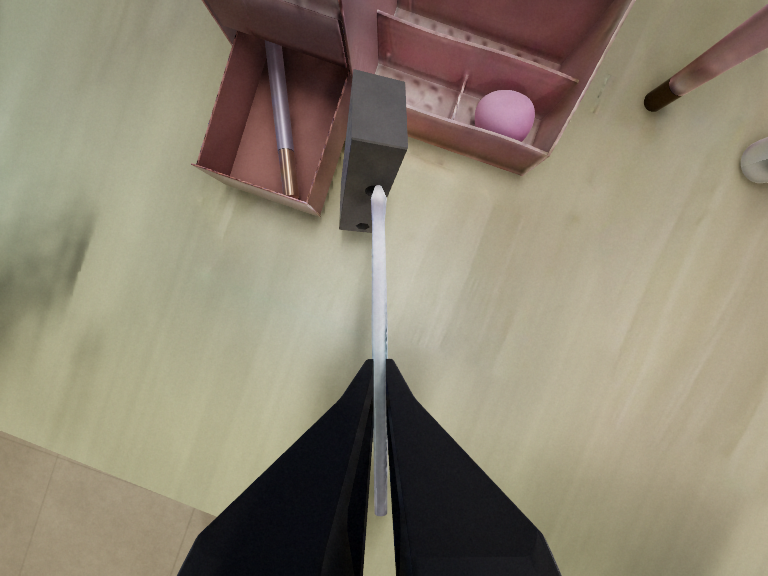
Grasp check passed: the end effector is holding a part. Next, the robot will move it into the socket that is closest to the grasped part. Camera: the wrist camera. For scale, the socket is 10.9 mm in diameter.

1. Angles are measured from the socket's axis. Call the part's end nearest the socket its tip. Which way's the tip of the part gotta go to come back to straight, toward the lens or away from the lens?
Toward

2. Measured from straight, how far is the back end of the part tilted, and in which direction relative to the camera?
4°, toward the camera

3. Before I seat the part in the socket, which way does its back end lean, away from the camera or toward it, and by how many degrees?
Toward the camera, by 4 degrees.

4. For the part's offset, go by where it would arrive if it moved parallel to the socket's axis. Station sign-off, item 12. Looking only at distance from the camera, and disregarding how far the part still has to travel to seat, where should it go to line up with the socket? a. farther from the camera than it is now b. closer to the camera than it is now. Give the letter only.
a

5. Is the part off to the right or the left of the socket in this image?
The right

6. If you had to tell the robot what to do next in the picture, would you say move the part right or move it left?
I'd say move it left.

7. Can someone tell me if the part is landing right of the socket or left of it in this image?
It's landing right of it.
